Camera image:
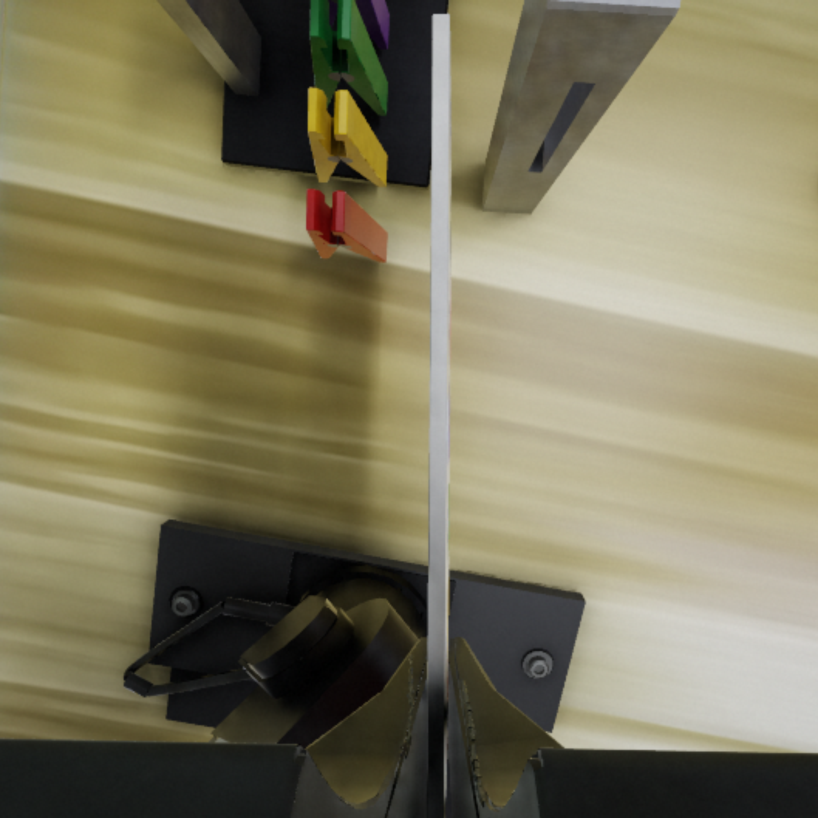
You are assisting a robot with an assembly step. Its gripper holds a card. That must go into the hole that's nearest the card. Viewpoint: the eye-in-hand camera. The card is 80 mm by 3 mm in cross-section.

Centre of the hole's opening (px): [554, 137]
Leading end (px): [444, 137]
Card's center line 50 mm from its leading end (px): [442, 355]
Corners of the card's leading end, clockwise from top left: [432, 12], [450, 12], [451, 211], [441, 211]
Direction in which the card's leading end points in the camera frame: [0.01, -1.00, 0.00]
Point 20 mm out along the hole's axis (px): [547, 214]
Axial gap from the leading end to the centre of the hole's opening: 0.0107 m
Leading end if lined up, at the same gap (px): [550, 179]
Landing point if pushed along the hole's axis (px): [447, 86]

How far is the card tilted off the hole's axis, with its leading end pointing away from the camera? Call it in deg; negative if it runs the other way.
13

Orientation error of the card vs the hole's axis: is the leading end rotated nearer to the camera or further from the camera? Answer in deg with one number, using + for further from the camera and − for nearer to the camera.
13

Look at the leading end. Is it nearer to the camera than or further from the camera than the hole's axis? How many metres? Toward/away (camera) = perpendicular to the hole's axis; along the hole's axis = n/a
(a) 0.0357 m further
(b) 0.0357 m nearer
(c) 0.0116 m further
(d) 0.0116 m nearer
b

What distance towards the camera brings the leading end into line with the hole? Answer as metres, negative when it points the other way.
-0.0357

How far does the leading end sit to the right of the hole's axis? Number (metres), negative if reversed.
-0.0273

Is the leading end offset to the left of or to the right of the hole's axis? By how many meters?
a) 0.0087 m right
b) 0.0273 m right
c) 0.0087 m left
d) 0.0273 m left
d
